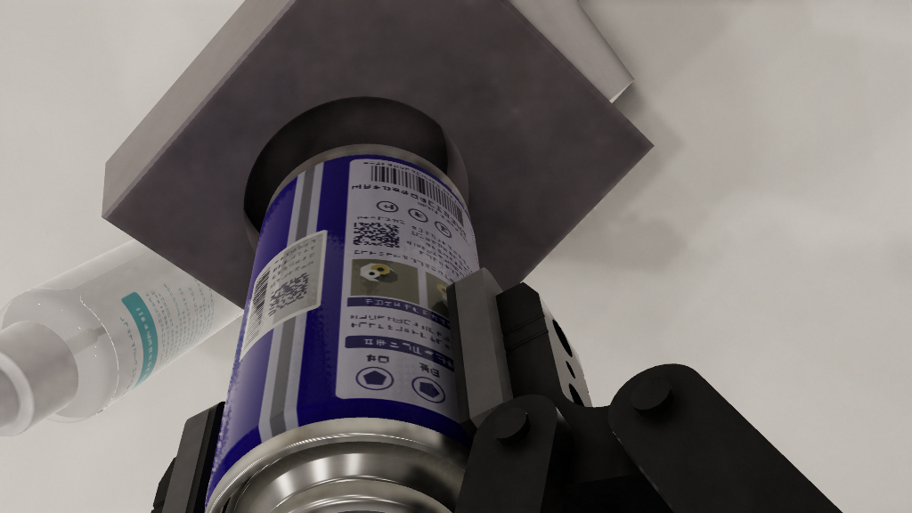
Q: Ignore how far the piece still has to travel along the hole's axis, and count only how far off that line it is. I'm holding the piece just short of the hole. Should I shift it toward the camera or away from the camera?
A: I should shift it toward the camera.

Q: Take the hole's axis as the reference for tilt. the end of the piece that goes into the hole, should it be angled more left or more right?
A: left

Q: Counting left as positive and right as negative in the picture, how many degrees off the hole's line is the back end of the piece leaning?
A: 12°
